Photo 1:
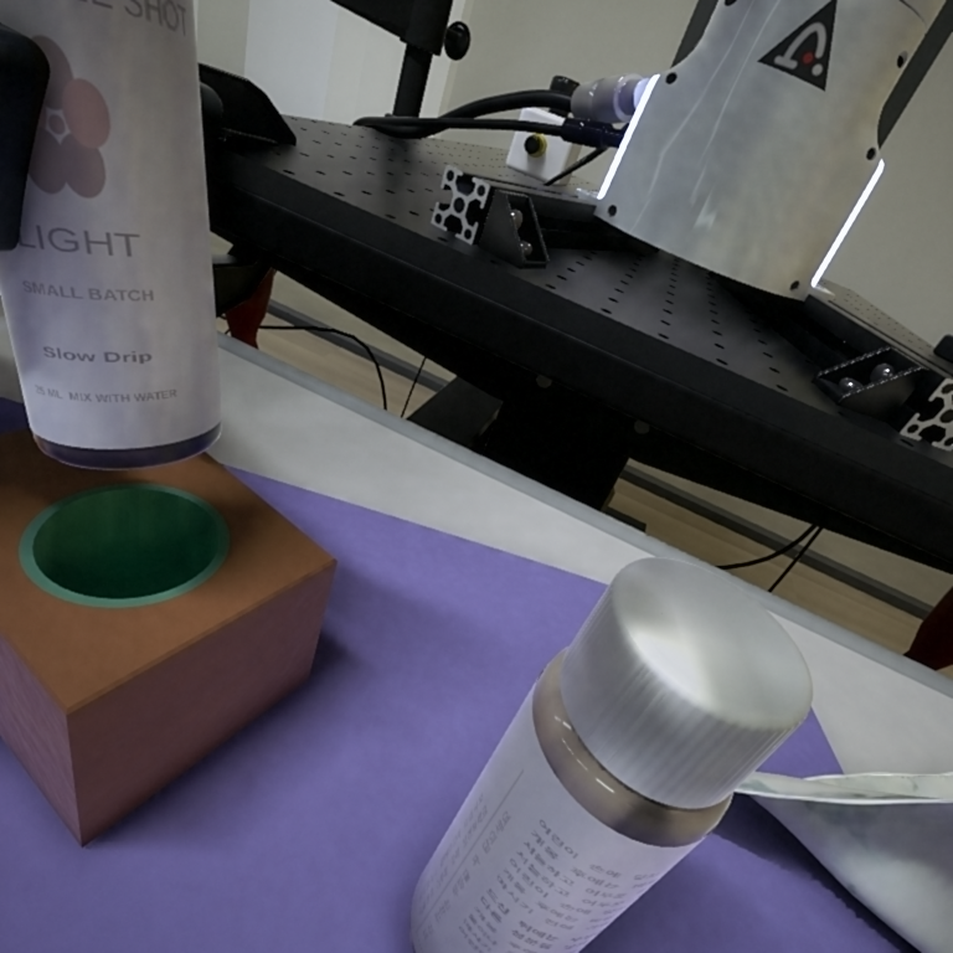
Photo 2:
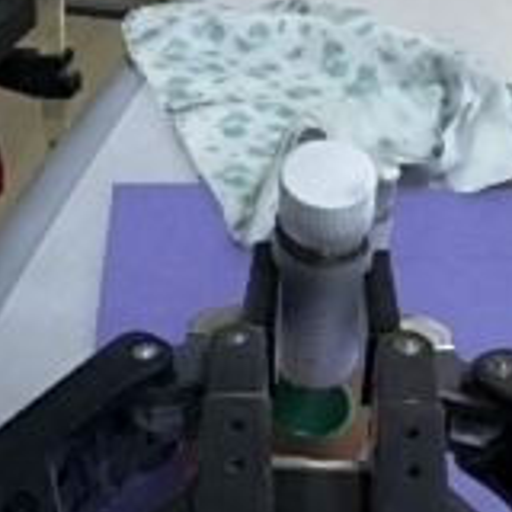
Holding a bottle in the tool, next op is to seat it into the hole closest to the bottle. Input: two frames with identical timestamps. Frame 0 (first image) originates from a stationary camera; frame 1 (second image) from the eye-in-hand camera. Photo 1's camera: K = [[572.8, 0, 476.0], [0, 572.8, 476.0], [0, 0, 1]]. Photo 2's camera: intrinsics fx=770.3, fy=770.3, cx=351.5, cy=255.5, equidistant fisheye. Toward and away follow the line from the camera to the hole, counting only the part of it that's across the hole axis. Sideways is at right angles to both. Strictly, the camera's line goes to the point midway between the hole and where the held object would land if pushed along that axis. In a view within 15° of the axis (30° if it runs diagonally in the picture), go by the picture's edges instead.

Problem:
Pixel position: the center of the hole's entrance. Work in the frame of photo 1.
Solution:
(132, 538)
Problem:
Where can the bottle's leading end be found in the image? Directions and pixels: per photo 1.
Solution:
(136, 440)
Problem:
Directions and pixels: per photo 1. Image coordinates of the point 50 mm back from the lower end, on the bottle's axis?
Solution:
(77, 23)
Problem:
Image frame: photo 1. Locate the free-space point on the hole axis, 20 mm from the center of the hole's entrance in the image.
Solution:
(131, 438)
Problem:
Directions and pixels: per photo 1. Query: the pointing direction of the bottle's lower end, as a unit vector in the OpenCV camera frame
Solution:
[-0.12, 0.90, 0.43]
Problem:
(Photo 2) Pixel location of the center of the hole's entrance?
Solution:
(308, 403)
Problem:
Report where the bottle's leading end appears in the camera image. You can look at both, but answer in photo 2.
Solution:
(315, 358)
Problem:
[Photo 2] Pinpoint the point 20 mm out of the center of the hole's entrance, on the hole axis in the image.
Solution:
(316, 360)
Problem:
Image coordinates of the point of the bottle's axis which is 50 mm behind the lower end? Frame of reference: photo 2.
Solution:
(322, 252)
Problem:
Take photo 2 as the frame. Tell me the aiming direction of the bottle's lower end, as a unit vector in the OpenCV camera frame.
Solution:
[-0.07, 0.62, 0.78]
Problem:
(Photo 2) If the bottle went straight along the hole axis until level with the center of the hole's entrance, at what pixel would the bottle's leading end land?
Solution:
(308, 401)
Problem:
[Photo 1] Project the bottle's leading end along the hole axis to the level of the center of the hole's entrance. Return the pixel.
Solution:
(136, 539)
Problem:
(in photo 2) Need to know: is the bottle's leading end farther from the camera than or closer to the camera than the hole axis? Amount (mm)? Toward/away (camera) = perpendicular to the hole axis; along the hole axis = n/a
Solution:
farther, 1 mm
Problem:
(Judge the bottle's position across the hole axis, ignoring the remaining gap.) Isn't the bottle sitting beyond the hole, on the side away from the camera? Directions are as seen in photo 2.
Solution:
Yes
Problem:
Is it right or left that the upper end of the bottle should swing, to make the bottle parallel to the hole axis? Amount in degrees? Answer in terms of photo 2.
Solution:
right, 3.4°
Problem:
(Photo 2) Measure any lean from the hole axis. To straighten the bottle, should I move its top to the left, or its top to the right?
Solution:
Top to the right
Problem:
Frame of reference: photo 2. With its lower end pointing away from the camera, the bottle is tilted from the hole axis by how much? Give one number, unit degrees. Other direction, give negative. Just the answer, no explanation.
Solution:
12.7
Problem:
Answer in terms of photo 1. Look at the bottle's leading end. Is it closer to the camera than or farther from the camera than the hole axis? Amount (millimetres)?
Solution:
0 mm
